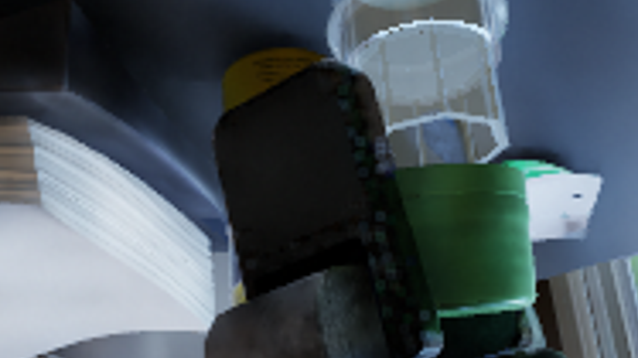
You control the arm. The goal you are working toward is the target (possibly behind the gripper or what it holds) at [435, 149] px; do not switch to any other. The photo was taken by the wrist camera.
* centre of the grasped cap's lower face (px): [427, 185]
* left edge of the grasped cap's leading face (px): [332, 195]
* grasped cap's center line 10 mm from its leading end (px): [435, 259]
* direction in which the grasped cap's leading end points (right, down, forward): [-0.09, -0.98, 0.15]
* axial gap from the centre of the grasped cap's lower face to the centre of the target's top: 5.3 mm
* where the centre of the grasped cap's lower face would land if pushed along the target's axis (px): [422, 149]
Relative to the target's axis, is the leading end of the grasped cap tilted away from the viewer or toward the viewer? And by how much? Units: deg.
12° toward
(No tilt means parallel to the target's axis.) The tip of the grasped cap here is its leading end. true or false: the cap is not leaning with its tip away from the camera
true
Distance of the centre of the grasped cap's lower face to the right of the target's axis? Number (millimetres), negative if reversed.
-1.7
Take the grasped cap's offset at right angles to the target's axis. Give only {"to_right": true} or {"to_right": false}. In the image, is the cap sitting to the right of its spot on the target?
{"to_right": false}
